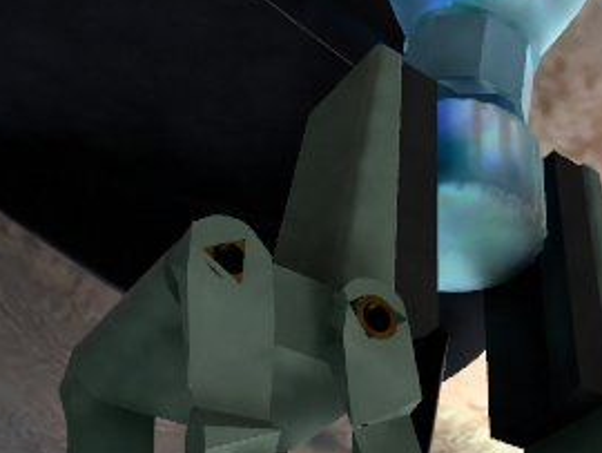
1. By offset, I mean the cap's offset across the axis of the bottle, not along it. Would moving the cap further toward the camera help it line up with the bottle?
No

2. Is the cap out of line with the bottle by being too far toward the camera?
Yes

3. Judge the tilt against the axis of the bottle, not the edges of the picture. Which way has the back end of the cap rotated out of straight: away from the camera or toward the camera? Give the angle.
Toward the camera, 6°

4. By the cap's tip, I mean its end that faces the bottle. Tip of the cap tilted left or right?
Left
